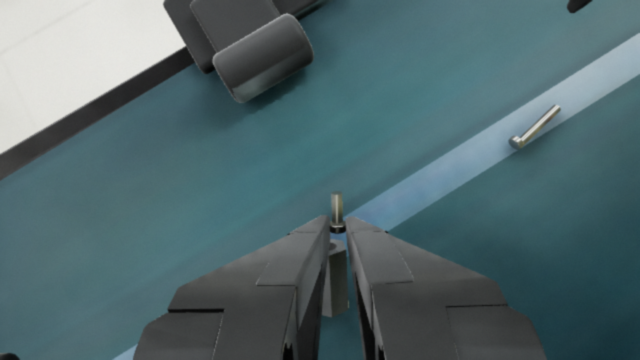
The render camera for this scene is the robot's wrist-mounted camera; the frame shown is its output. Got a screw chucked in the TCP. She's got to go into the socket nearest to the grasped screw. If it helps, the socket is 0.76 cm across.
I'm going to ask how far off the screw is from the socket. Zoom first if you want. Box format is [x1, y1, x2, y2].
[260, 170, 370, 280]
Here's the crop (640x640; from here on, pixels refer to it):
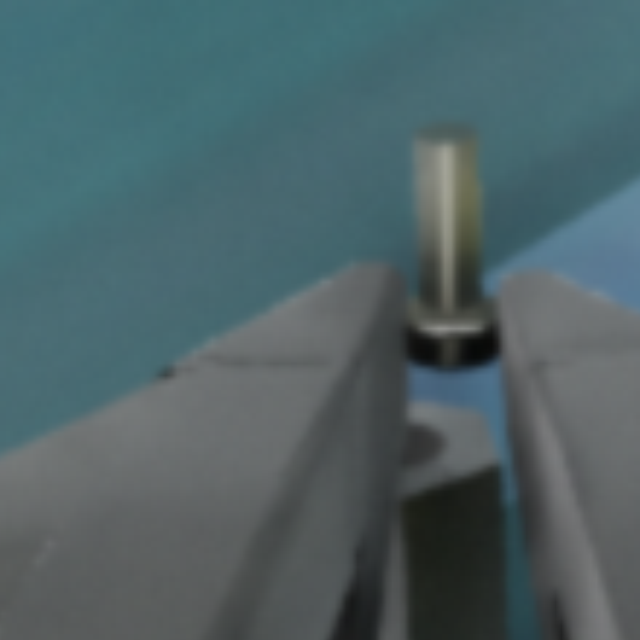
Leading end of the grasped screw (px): (453, 351)
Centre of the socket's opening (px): (389, 444)
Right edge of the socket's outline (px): (446, 442)
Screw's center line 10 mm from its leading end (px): (450, 202)
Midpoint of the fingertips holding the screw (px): (453, 314)
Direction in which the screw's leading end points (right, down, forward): [0.04, 0.95, 0.30]
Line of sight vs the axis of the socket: 64 deg
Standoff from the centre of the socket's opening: 10.3 mm
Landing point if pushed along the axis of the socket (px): (459, 498)
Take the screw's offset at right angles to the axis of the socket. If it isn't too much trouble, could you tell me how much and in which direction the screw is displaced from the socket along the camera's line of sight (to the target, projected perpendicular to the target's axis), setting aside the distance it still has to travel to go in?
8.3 mm toward the camera
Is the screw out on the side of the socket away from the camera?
No
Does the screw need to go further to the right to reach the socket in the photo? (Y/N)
N
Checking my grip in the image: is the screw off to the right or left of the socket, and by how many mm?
Right, 4.5 mm
